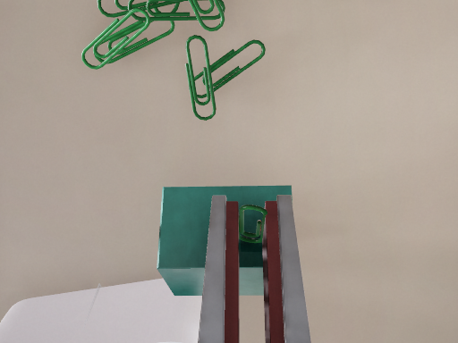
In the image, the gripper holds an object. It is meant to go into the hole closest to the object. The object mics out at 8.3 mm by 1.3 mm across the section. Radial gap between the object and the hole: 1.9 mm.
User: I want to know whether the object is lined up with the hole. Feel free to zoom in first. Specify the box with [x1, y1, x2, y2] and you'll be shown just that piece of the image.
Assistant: [200, 190, 300, 290]
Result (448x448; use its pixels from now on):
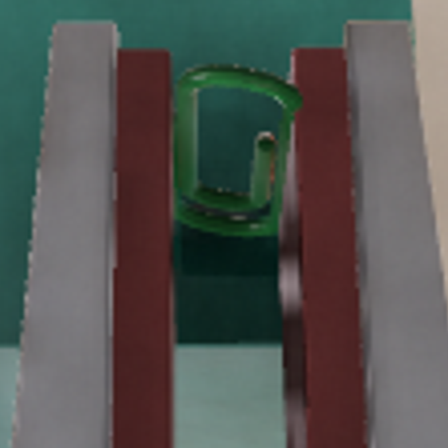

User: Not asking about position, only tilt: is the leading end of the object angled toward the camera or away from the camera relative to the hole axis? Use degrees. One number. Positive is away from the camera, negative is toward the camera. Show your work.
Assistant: If it were straight, the object would be seen about 18° from end-on
It's seen about 16° from end-on
Its back end leans 18 - 16 = 2° toward the camera, so its leading end points away from the camera
Answer: 2

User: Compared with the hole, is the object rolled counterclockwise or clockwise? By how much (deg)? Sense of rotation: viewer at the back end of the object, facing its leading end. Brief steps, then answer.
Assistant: Across its leading end, its midline runs from x=179, y=220 to x=269, y=235
Matched to the hole, that would run from x=178, y=228 to x=269, y=227
So it's rolled about 10° clockwise
Answer: clockwise, 10 degrees

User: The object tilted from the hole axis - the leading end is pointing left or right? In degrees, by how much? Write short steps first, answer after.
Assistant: Leading end at x=224, y=228
30 mm back along its center line: x=230, y=70
If it were straight, that would be at x=225, y=53
The difference has a component of 5.6 px right
At about 18.78 px/mm, that's 5.6 / 18.78 = 0.3 mm
Its back end leans asin(0.3 / 30) = 1° that way, so its leading end points left
Answer: left, 1 degree

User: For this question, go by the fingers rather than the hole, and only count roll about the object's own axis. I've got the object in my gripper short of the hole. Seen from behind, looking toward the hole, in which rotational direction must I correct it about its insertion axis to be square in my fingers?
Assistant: Counter-clockwise

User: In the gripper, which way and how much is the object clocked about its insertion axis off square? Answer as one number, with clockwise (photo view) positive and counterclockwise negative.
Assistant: 10°

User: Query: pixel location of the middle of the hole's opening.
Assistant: x=255, y=238

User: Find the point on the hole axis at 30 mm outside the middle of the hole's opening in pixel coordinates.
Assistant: x=264, y=69

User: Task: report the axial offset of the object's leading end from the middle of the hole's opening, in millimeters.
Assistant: 2.4 mm

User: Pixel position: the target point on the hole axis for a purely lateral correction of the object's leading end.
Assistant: x=256, y=227

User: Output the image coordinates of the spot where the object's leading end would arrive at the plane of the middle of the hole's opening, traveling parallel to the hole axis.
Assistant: x=224, y=239
